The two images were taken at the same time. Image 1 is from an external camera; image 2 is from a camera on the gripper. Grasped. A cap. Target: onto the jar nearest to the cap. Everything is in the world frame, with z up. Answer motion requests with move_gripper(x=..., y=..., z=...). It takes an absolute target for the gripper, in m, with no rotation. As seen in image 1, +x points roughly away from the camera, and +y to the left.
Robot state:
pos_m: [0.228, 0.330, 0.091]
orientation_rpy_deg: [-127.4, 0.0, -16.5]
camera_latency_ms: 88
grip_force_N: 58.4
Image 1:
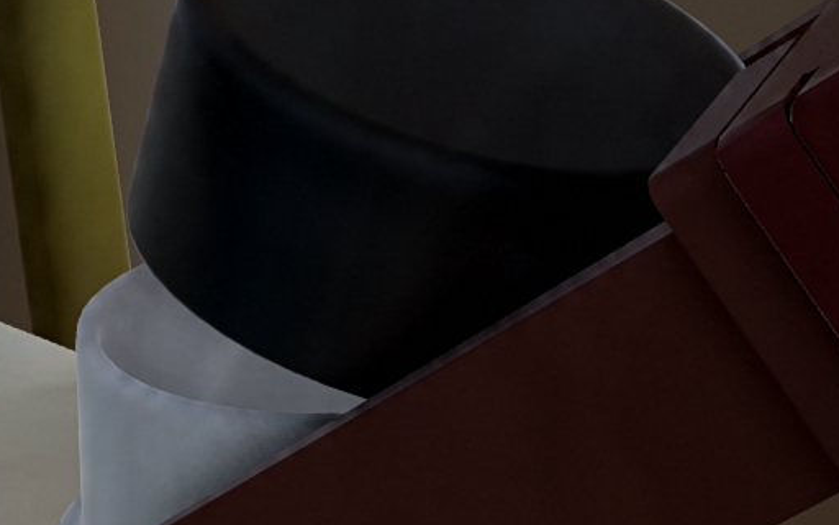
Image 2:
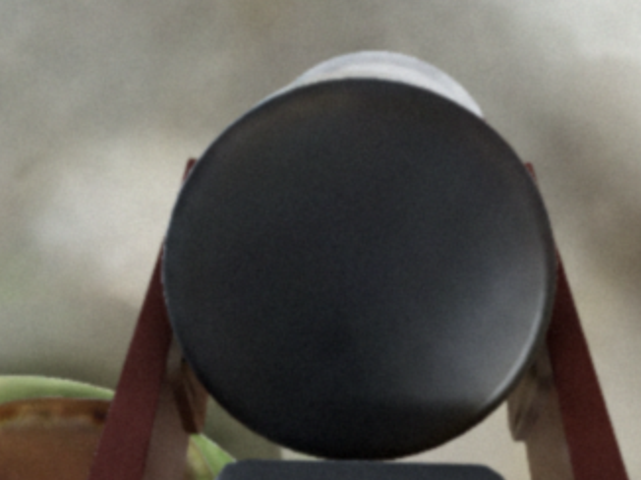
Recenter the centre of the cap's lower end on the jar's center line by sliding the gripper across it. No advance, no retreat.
move_gripper(x=0.234, y=0.339, z=0.091)

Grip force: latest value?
58.4 N

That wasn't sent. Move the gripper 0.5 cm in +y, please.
move_gripper(x=0.228, y=0.335, z=0.091)
